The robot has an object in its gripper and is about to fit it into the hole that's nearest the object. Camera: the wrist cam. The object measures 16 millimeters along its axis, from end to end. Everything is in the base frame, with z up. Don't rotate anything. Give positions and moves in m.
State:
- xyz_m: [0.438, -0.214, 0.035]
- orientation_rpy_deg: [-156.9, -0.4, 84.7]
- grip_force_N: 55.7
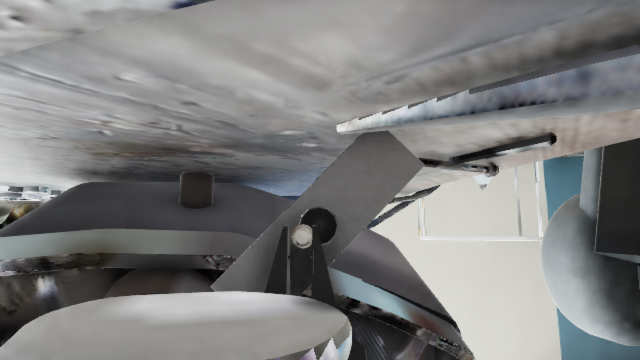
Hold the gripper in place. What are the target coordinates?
[0.438, -0.214, 0.035]
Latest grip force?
55.7 N
